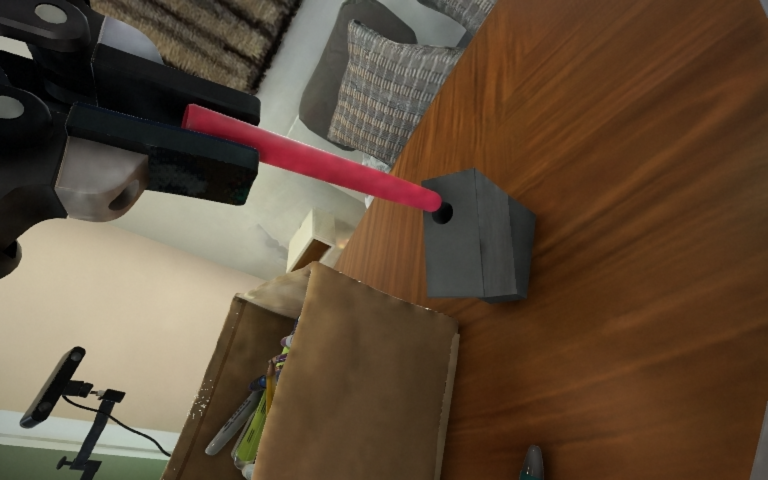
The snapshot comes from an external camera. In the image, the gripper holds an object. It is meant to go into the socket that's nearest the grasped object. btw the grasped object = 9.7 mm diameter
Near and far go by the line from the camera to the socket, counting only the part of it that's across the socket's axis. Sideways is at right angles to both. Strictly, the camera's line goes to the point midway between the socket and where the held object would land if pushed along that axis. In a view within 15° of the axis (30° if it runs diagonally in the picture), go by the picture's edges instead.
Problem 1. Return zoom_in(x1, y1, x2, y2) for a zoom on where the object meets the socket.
zoom_in(380, 150, 490, 260)
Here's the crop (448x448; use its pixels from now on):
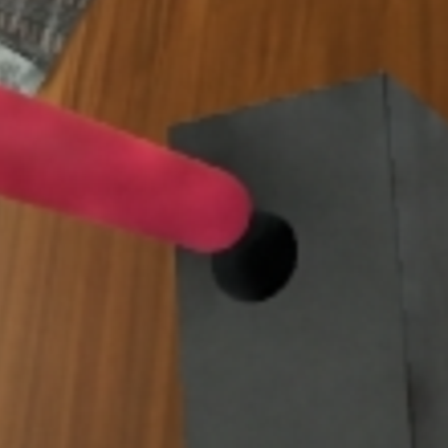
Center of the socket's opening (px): (253, 256)
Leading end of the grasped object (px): (228, 216)
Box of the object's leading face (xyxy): [200, 180, 257, 252]
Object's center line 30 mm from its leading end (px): (26, 149)
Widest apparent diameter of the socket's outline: 96 px
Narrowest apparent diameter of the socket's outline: 84 px
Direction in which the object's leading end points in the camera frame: [0.74, 0.14, 0.66]
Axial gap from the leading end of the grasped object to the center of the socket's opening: 0.0032 m
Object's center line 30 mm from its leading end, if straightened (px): (80, 151)
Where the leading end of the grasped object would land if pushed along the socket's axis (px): (241, 222)
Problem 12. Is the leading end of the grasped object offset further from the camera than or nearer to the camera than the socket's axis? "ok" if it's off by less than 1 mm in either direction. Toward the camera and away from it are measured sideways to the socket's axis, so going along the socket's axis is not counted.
Further
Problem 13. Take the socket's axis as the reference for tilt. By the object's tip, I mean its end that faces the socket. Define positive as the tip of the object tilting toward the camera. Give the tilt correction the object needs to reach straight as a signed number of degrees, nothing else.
-12
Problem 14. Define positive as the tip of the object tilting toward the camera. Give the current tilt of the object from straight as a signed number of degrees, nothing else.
12
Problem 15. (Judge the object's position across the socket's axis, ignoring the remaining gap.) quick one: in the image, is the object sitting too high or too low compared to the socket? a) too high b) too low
a
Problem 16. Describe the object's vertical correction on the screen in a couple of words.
Move it down
